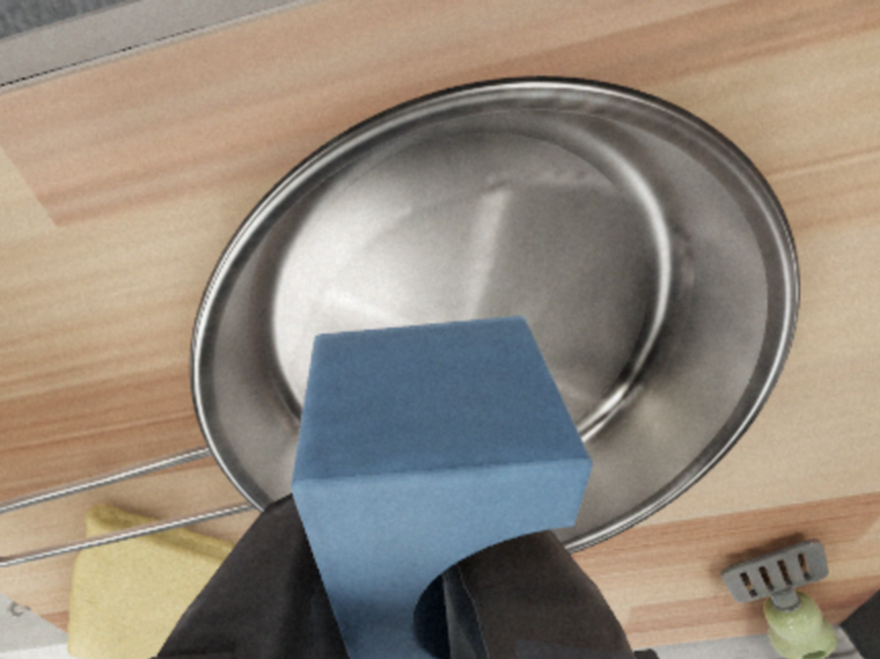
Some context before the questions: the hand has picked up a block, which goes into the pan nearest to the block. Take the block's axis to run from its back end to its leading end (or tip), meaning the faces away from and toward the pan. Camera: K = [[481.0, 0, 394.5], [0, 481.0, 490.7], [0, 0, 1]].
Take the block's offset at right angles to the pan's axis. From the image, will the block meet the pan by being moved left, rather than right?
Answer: No
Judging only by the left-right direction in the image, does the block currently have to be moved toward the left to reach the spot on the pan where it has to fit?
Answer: No
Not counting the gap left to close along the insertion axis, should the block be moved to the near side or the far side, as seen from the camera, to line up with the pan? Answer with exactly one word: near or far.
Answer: near
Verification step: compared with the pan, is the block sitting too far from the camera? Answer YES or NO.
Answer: YES
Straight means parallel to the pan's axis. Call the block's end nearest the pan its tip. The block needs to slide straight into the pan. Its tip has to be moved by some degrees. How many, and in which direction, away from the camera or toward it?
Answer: 2 degrees, toward the camera.
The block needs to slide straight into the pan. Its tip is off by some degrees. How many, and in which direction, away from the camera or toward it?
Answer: 2 degrees, away from the camera.
